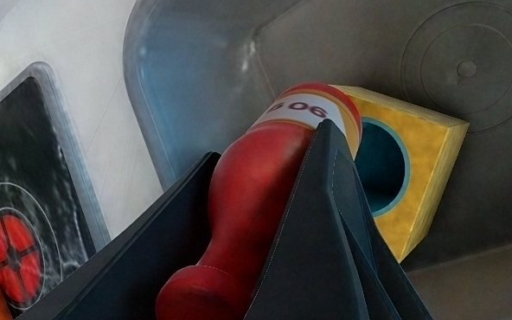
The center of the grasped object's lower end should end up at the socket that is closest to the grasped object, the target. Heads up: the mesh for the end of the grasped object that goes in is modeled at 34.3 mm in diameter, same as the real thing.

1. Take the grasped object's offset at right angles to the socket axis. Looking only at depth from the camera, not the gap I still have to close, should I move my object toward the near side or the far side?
Toward the near side.
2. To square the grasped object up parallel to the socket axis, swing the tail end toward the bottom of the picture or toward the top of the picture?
up
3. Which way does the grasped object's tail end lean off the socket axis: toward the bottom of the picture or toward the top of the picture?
down
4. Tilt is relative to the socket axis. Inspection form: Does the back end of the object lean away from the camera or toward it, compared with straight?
The back end leans 9° toward the camera.
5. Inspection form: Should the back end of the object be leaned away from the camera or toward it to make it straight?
The back end should be leaned 9° away from the camera.
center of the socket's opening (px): (358, 167)
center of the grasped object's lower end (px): (315, 126)
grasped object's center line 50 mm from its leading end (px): (277, 190)
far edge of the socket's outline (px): (317, 175)
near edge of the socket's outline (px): (404, 159)
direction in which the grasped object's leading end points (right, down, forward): [0.28, -0.38, 0.88]
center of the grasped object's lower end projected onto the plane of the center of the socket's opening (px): (332, 124)
